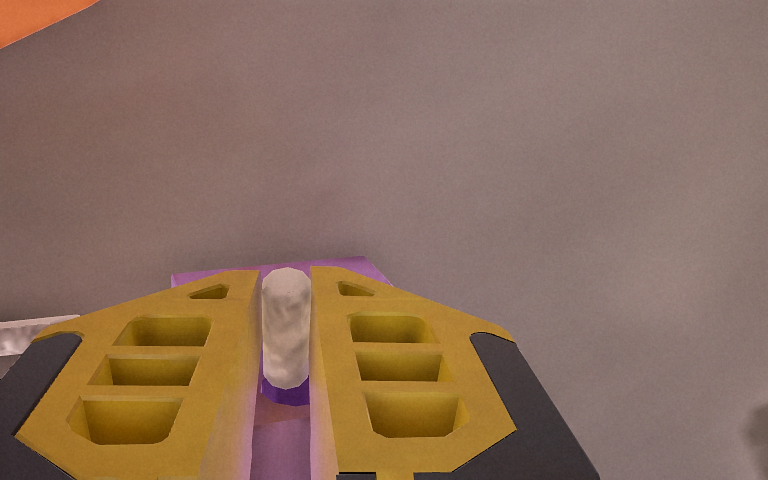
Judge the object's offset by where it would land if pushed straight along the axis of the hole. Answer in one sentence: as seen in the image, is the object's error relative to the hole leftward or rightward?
Its error is leftward.
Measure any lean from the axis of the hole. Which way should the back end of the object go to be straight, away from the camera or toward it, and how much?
Away from the camera, 22.9 degrees.
